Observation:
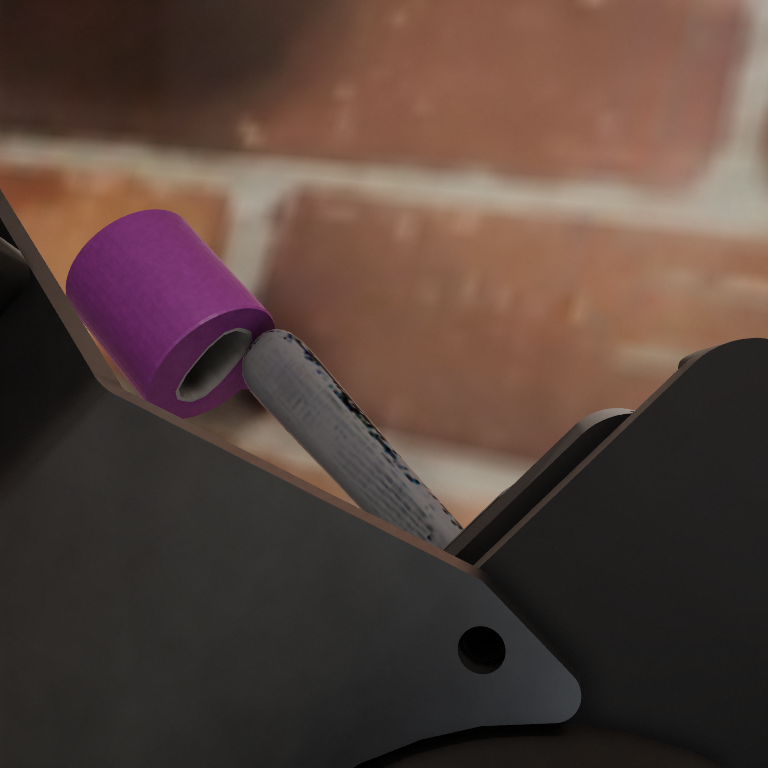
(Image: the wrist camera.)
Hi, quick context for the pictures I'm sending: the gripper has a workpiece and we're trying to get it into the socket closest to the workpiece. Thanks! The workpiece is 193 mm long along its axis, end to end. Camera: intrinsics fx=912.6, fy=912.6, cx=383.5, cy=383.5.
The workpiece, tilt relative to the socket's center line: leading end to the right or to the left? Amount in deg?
0.4 deg left
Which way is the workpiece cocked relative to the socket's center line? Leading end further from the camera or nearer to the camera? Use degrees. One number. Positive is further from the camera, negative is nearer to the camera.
0.5
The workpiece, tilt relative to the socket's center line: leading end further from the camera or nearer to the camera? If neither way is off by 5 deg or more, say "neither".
neither
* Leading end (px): (257, 345)
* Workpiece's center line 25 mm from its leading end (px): (329, 425)
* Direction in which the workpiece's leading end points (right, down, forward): [-0.64, -0.67, 0.39]
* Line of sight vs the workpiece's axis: 59.8 deg
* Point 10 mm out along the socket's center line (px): (241, 397)
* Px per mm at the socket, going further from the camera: 2.4
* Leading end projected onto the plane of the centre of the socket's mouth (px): (252, 339)
